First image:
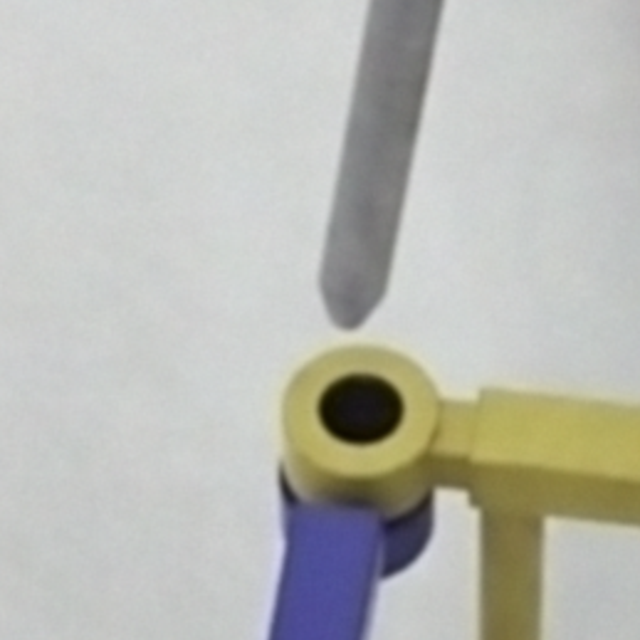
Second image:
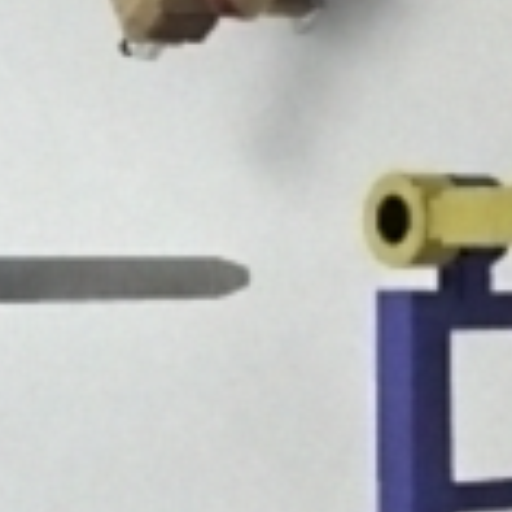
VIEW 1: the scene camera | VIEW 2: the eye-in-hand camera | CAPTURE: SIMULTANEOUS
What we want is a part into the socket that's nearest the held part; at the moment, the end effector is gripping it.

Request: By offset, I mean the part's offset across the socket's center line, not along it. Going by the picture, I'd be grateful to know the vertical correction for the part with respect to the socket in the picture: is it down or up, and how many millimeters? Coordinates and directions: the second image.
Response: Up, 8.2 mm

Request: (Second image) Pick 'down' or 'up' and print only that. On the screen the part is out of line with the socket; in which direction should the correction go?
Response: up

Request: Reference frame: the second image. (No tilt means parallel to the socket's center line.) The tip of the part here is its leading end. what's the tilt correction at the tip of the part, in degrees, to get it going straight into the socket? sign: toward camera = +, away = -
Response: +6°

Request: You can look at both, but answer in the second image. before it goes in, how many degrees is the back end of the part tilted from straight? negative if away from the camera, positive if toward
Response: +6°

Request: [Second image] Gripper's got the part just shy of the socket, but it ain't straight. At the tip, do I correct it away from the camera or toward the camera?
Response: Toward
